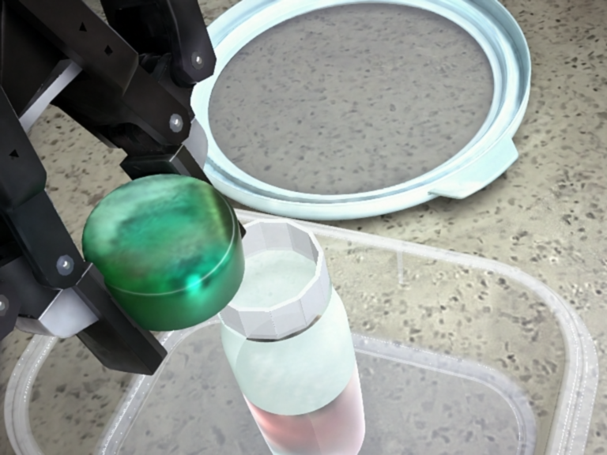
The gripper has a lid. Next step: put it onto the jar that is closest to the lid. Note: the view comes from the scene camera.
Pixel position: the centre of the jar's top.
(264, 263)

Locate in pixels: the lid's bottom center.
(169, 268)

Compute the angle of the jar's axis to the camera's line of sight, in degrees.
40 degrees

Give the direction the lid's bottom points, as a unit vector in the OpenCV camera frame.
[0.03, 0.61, 0.79]

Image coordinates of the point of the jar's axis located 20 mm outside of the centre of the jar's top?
(251, 219)

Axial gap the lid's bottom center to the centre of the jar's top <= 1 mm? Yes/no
no

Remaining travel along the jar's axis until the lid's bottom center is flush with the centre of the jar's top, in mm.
19.0 mm

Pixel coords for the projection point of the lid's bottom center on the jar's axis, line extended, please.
(251, 222)

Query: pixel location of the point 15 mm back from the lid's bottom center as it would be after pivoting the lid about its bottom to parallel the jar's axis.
(155, 233)

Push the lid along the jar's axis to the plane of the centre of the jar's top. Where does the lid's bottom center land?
(186, 308)

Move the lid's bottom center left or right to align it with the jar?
right

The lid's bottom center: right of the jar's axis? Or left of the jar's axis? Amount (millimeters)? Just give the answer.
left, 26.0 mm

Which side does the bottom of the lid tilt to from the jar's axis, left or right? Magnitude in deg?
left, 5 degrees

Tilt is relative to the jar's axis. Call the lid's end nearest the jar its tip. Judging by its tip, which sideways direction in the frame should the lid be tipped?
Right

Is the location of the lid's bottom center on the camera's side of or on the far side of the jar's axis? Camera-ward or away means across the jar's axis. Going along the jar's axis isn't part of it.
camera's side

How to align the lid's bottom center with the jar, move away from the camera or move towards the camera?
away

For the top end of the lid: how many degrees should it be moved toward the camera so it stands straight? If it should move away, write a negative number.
-6°

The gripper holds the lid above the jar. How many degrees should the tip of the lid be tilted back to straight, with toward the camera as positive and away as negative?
+6°

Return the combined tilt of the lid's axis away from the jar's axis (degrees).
8 degrees
